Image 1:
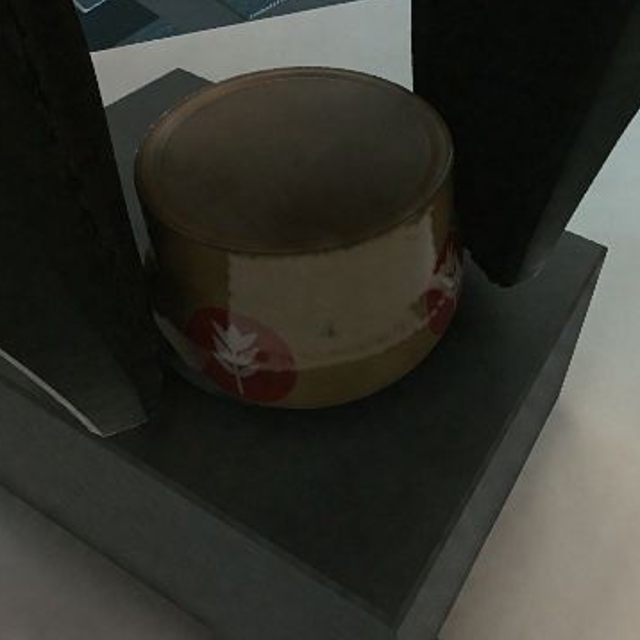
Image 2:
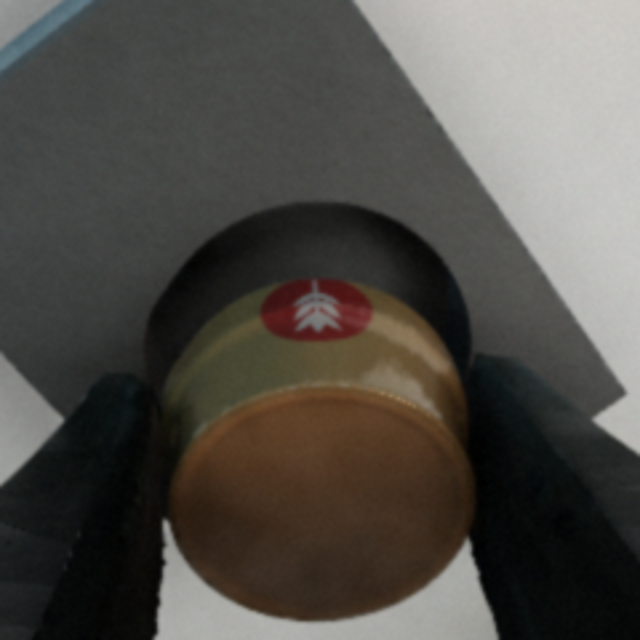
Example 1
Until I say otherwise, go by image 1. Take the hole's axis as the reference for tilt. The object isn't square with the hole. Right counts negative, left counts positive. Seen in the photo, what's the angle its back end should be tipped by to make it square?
-3°

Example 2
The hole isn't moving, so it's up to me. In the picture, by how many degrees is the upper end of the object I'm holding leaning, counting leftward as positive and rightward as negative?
3°

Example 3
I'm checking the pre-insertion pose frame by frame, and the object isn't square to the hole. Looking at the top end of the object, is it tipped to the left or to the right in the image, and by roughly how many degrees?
To the left, about 3°

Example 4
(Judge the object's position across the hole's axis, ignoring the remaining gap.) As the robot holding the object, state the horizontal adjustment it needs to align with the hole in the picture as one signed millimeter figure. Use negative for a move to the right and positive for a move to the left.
+1 mm

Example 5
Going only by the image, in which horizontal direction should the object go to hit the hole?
Leftward

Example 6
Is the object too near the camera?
Yes

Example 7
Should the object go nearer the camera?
No

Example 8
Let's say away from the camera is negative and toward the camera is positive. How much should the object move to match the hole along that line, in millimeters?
-5 mm
